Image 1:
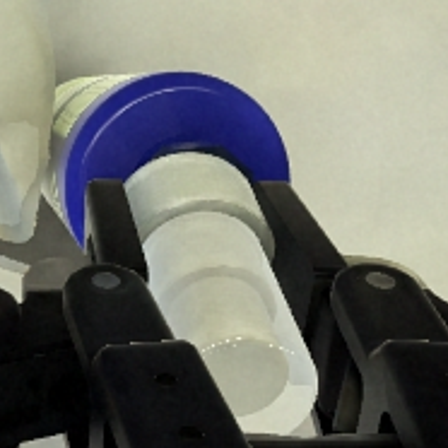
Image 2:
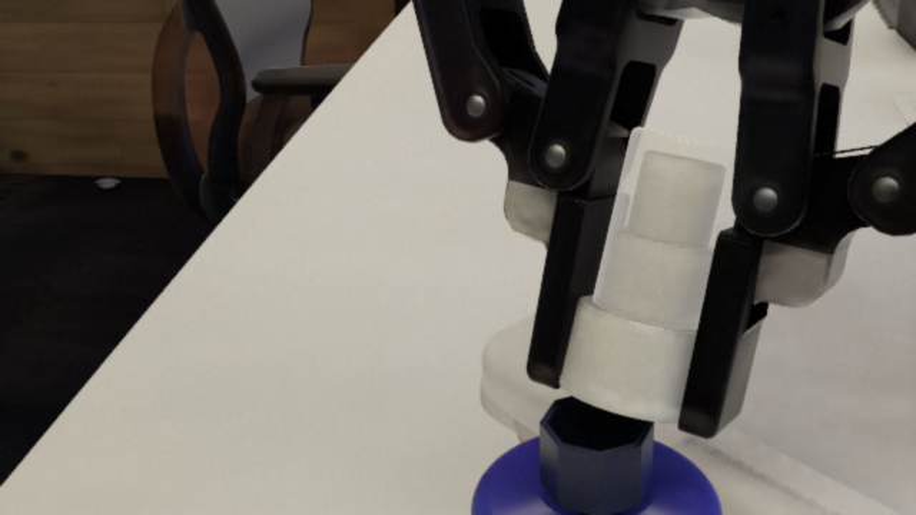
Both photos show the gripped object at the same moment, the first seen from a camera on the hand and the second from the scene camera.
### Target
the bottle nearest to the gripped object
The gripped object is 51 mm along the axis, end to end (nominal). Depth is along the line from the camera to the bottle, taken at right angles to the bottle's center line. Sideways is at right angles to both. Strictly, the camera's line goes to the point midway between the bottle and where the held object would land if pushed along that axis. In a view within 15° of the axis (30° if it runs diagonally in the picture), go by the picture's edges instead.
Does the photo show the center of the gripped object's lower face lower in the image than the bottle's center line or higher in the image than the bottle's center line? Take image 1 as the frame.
Lower

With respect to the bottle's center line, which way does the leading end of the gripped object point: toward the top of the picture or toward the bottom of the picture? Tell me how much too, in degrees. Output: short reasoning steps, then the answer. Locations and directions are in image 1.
Leading end at (182, 216)
50 mm back along its center line: (241, 393)
If it were straight, that would be at (274, 270)
The difference has a component of 127.0 px toward the bottom of the picture
At about 7.14 px/mm, that's 127.0 / 7.14 = 17.8 mm
Its back end leans asin(17.8 / 50) = 21° that way, so its leading end points toward the top of the picture
Answer: Up, 21 deg

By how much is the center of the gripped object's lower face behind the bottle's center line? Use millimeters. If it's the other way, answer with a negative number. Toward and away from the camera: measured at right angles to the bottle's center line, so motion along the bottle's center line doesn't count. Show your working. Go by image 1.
Image 1: leading end at (182, 216), bottle at (204, 198)
Image 2: leading end at (629, 398), bottle at (596, 421)
Let g be the gap along the axis, d the offset away from image 1's camera, and s the offset downward in image 1
s ≈ 5.0 mm
In image 1 it looks -2.2 mm out along the axis: 0.3 g + 0.95 d - 0.05 s = -2.2
In image 2 it looks 4.6 mm out along the axis: 0.83 g + 0.44 d + 0.35 s = 4.6
Solving: g = 5.4 mm, d = -3.8 mm
Answer: -3.8
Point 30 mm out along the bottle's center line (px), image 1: (254, 222)
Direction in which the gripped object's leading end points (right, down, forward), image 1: [0.00, -0.49, 0.87]
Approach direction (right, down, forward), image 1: [-0.06, -0.13, 0.99]
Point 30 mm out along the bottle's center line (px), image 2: (598, 285)
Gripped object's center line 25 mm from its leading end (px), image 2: (658, 273)
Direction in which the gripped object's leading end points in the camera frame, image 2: [-0.20, 0.97, 0.15]
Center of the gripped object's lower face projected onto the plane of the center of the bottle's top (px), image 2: (628, 422)
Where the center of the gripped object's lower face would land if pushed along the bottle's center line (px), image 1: (175, 212)
